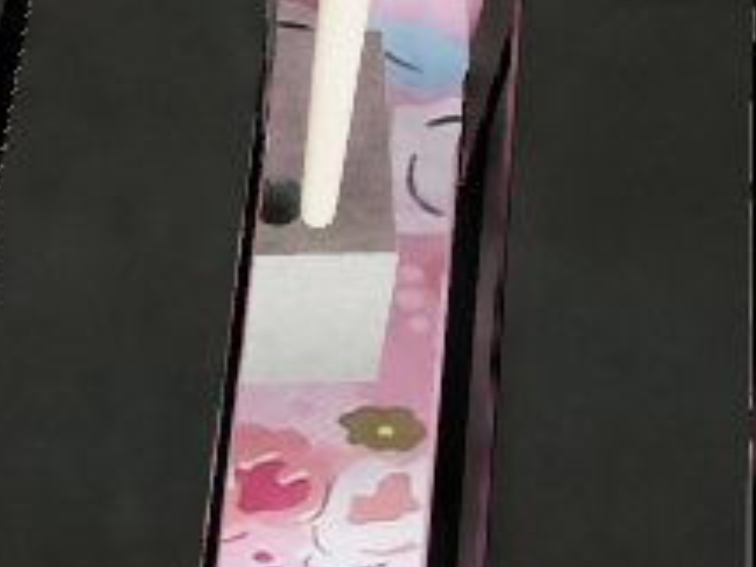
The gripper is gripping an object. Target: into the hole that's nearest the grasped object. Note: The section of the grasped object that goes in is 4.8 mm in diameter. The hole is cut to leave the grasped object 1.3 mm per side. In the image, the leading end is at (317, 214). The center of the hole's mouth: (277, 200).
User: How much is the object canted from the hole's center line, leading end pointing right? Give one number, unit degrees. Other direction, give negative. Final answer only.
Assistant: 0
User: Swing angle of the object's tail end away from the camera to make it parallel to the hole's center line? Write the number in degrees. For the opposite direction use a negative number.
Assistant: 4
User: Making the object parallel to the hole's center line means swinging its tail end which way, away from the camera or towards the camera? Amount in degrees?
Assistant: away, 4°
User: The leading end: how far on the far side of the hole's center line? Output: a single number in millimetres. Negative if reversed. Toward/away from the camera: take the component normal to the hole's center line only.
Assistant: -2.4
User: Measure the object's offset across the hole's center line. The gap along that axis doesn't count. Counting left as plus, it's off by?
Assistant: -5.4 mm
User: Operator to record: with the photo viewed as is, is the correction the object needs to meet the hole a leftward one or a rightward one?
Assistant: Leftward
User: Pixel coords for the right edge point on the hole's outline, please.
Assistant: (305, 202)
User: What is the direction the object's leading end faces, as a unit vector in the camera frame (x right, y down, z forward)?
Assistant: [-0.07, 0.58, 0.81]
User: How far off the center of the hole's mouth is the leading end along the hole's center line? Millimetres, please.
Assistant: 1.6 mm
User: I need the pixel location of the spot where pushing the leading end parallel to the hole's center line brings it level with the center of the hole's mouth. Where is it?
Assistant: (316, 220)
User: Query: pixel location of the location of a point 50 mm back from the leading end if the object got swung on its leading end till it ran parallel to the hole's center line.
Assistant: (338, 11)
